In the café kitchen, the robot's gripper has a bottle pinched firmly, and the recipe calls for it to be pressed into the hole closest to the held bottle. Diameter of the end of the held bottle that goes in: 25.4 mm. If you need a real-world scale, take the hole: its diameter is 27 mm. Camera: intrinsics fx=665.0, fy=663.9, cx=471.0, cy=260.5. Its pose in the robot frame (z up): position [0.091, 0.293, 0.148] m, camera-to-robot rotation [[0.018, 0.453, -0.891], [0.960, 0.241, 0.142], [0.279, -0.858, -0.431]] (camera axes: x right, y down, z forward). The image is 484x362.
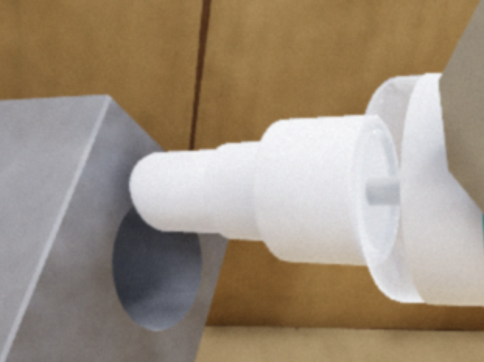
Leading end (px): (154, 191)
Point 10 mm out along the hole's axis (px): (206, 263)
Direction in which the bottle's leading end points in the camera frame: [-0.98, -0.02, 0.20]
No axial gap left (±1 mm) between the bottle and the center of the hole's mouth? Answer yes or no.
No
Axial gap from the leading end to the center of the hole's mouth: 3 mm
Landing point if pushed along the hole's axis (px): (140, 192)
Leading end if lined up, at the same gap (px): (174, 262)
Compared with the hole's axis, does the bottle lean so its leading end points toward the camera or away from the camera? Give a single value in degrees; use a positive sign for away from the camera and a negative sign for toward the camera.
0
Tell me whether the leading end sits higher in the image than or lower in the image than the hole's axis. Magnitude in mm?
Higher, 14 mm
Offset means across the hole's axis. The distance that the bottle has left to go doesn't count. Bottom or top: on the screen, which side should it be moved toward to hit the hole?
bottom
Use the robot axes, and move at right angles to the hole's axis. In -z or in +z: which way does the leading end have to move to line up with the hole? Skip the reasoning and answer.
-z
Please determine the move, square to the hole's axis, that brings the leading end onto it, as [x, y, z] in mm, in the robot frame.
[0.9, 5.2, -13.9]
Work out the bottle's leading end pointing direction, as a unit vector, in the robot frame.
[-0.20, -0.92, -0.34]
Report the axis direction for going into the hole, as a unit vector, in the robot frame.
[-0.20, -0.91, -0.36]
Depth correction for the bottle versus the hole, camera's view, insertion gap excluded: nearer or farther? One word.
farther
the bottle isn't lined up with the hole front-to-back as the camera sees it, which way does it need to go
back, away from the camera
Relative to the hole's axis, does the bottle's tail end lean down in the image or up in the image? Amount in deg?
Down, 1°
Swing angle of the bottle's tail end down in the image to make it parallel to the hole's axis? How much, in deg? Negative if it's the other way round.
-1
